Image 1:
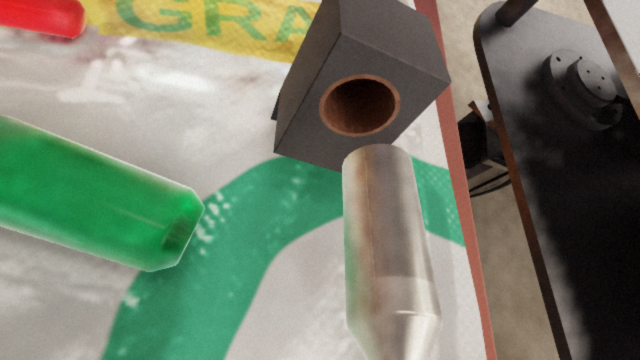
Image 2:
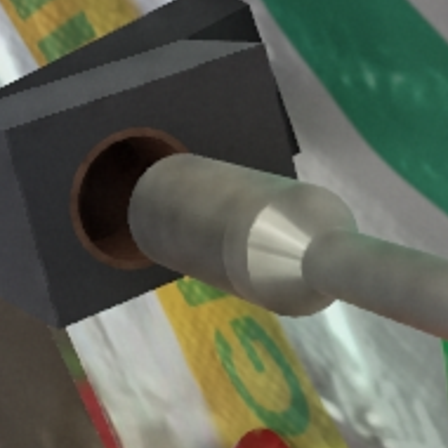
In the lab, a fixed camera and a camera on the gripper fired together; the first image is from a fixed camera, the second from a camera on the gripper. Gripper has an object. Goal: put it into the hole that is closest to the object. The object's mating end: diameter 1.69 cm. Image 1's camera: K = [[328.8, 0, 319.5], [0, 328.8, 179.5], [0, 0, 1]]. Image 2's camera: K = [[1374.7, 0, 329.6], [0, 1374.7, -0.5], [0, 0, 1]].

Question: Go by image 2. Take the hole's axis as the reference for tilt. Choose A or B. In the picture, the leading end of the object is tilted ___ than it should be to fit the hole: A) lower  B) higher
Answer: B
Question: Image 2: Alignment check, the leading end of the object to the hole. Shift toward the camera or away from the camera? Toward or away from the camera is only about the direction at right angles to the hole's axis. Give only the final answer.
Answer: away
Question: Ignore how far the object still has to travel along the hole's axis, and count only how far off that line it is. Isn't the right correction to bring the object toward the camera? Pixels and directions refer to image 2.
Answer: No
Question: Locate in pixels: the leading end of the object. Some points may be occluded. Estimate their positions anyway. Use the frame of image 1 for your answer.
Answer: (376, 166)
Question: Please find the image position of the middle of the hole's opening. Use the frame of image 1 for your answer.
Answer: (359, 108)
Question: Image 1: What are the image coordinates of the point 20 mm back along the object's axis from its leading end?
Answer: (385, 241)
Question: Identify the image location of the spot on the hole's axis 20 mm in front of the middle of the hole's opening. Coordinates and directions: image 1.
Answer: (364, 163)
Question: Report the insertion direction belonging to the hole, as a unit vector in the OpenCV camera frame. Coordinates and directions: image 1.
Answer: [0.00, -0.81, 0.58]
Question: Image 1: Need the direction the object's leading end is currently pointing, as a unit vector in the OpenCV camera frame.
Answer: [0.01, -0.80, 0.60]
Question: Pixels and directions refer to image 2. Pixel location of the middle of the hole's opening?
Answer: (137, 198)
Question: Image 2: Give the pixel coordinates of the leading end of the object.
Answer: (180, 209)
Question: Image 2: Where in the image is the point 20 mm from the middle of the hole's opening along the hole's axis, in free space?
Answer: (191, 213)
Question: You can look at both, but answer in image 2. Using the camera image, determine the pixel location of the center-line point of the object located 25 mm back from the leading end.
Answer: (259, 237)
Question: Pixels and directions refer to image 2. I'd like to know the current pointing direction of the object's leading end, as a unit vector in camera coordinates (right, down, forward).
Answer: [-0.51, -0.02, 0.86]
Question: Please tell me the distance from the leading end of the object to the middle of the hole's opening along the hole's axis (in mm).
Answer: 21.8
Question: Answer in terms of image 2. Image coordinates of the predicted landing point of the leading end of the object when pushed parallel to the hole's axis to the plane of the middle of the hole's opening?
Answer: (121, 193)
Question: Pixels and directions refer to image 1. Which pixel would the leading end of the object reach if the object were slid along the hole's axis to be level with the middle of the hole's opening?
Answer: (368, 104)
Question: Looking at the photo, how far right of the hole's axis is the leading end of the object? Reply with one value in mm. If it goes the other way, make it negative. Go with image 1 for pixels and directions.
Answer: +2.8
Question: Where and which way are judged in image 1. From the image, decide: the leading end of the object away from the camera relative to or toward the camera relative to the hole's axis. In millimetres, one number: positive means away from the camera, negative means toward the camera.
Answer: -0.9
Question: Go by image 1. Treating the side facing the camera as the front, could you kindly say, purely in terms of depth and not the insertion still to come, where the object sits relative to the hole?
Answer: In front of it
